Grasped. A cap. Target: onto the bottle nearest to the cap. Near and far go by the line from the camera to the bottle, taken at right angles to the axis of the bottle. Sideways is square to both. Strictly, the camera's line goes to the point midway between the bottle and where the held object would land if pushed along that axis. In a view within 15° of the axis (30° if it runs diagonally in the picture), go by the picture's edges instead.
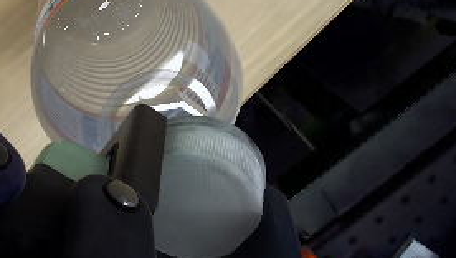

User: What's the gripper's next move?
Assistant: Swing the cap's tail end 22 degrees to the right, pivoting on its leading end. Shift the cap 4 mm to the left and 2 mm toward the viewer. Then slide it straight on.
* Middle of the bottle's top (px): (168, 148)
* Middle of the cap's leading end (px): (198, 171)
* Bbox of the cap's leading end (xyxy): [131, 114, 265, 222]
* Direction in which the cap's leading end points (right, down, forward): [0.09, -0.45, 0.89]
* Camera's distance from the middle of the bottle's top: 13.6 cm
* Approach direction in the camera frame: [-0.25, -0.29, 0.92]
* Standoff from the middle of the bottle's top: 12 mm
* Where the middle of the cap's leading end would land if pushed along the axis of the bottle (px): (185, 146)
